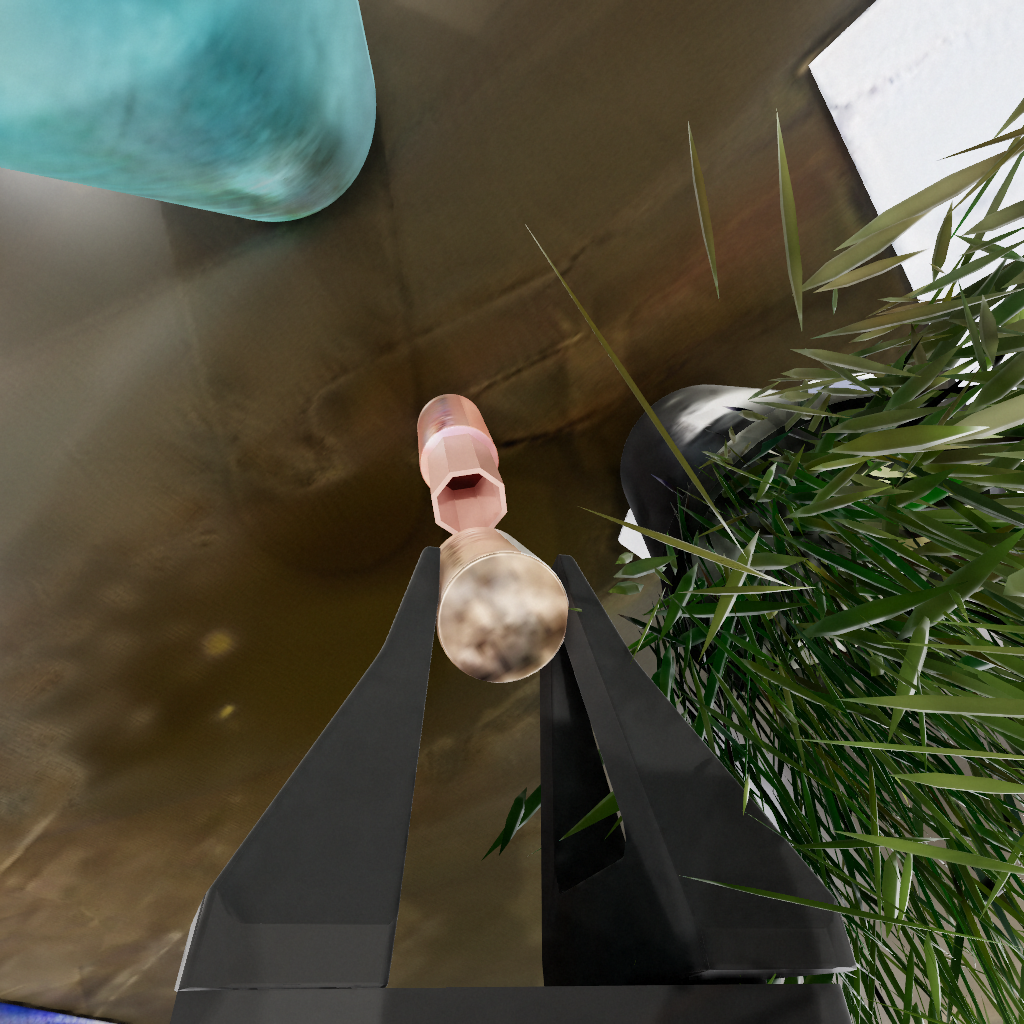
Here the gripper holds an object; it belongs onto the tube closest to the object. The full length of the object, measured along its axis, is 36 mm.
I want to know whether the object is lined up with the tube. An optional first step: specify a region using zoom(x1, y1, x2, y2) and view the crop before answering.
zoom(250, 370, 640, 760)
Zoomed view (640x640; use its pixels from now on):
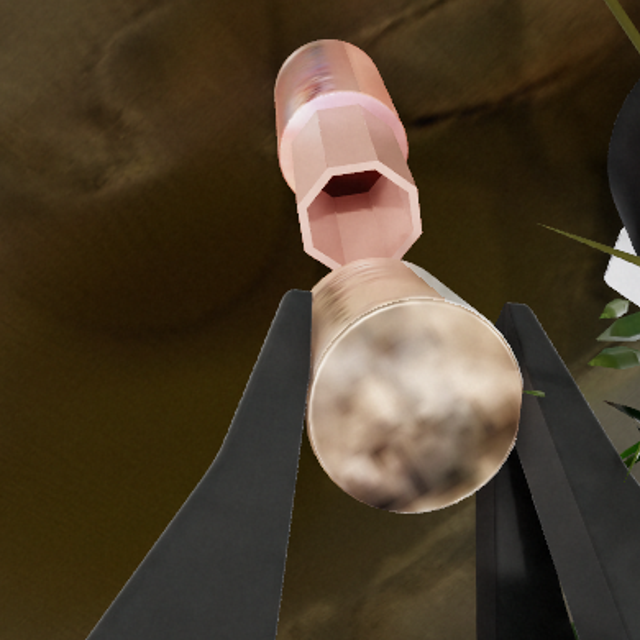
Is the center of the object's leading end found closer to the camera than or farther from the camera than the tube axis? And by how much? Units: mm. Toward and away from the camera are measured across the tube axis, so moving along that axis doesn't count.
13.1 mm farther
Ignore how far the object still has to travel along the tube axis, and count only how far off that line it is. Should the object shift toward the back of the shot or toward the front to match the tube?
Toward the front
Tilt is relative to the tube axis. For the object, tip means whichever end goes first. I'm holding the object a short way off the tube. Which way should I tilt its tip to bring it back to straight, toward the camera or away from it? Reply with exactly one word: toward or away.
toward
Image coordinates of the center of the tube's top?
(360,219)
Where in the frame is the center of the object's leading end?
(377,341)
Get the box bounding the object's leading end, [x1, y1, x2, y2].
[291, 256, 460, 424]
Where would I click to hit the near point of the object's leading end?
(356,259)
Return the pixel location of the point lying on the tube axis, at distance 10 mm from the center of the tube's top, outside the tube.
(366,245)
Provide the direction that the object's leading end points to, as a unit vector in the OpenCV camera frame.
[-0.19, -0.11, 0.98]
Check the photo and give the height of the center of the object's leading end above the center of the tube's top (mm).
16.3
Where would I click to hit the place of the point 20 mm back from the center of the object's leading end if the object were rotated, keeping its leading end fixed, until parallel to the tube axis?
(394,416)
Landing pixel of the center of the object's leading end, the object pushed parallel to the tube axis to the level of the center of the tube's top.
(366,292)
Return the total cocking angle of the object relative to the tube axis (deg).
18
